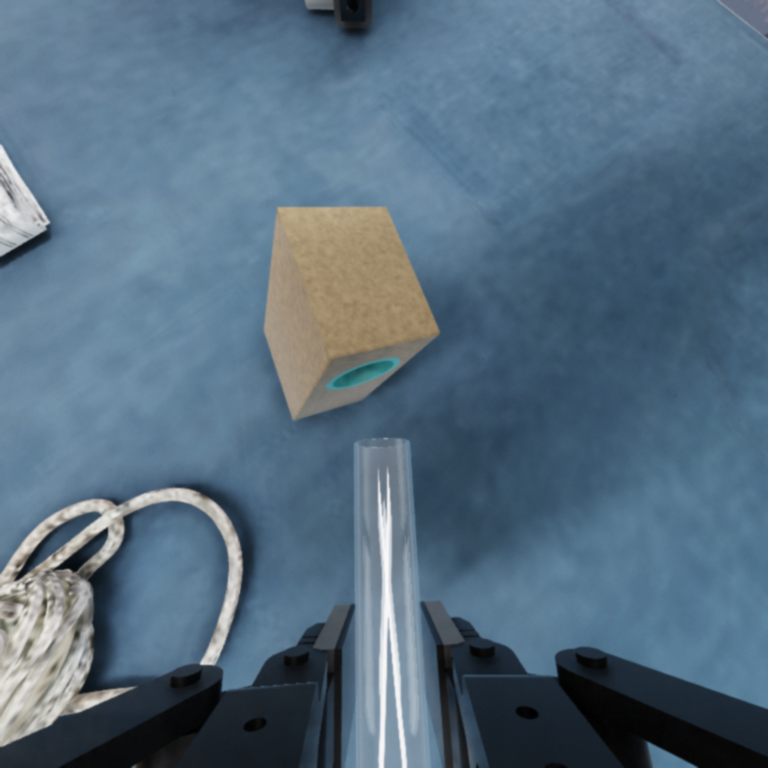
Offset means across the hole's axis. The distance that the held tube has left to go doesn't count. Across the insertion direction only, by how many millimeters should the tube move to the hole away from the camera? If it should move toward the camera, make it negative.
-13.3 mm
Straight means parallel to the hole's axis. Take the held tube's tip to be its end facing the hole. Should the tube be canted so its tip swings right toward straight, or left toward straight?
Left
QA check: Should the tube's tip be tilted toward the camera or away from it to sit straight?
The tip should be tilted 10° toward the camera.
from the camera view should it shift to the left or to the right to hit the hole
to the right
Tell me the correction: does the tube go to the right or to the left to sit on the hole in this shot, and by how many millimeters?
To the right, 2.2 millimeters
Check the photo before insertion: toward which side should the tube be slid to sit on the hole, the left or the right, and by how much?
The right, 2.2 mm
